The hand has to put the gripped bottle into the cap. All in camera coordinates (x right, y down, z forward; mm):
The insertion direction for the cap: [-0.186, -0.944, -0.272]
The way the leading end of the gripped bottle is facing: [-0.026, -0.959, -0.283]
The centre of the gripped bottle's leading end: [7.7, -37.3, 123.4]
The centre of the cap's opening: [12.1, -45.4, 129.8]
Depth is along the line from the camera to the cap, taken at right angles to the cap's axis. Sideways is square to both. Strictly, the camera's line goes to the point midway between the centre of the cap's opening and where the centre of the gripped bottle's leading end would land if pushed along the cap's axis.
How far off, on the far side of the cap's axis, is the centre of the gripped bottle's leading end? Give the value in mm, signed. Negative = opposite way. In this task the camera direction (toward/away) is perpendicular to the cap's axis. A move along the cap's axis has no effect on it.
-8.8
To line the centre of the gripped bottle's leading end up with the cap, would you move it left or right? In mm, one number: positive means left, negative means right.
-4.7
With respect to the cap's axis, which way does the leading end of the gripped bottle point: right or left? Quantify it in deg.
Right, 9°
